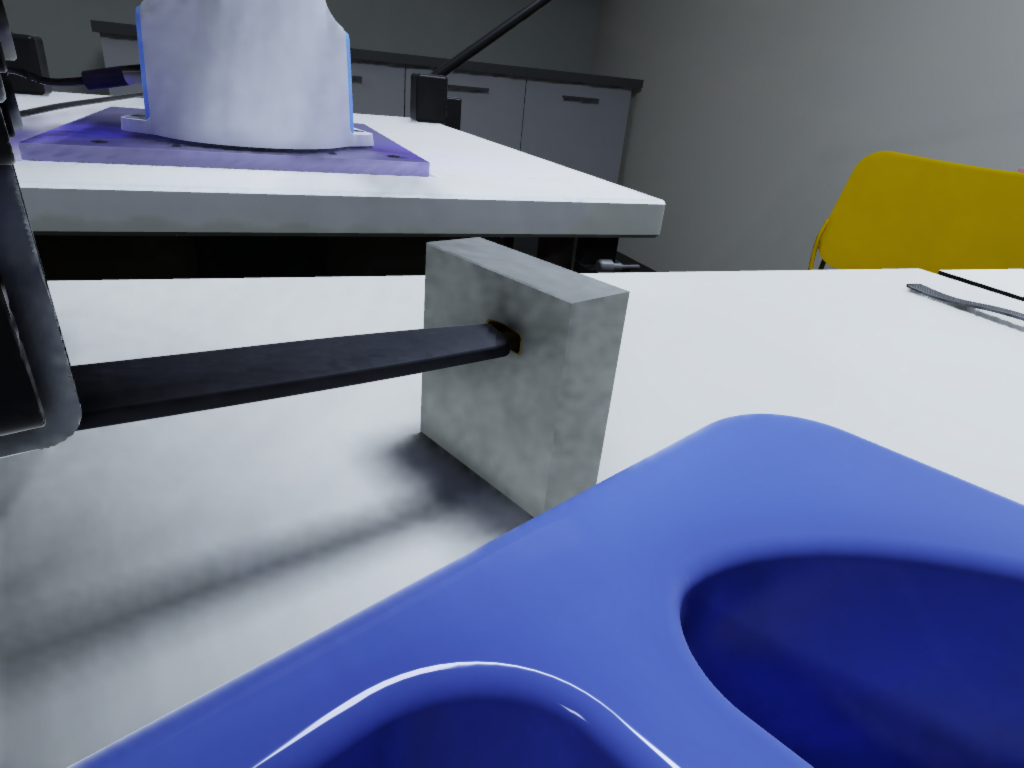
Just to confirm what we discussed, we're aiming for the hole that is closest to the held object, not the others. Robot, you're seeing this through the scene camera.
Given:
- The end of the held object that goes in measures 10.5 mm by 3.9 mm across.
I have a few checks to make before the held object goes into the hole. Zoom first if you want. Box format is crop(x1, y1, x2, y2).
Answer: crop(380, 230, 580, 430)
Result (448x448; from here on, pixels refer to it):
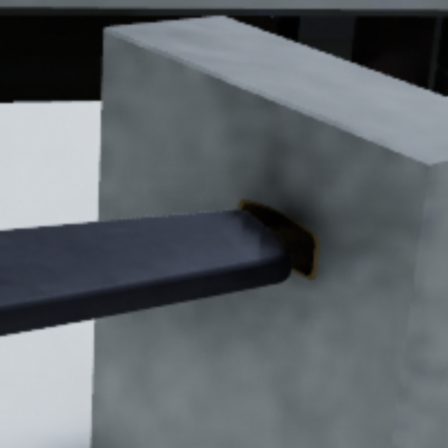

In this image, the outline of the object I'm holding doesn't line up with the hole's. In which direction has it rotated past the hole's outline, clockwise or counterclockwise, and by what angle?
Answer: Clockwise, 13.5°.

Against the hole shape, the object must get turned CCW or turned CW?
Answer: CCW

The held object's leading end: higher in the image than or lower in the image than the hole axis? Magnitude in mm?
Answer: Lower, 0.5 mm

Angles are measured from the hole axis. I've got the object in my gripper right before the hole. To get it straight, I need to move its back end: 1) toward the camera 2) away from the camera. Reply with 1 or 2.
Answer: 1

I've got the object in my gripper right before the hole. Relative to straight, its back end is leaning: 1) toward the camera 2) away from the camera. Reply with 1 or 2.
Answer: 2

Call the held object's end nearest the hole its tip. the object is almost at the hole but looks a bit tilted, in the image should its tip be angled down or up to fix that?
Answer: its tip should be angled up.
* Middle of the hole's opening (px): (276, 236)
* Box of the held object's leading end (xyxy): [244, 208, 300, 280]
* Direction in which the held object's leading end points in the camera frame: [0.79, -0.15, 0.59]

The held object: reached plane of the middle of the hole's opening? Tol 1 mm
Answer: Yes
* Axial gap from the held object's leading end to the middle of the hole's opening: 0.9 mm
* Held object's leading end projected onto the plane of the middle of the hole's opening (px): (278, 241)
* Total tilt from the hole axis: 5.1 degrees
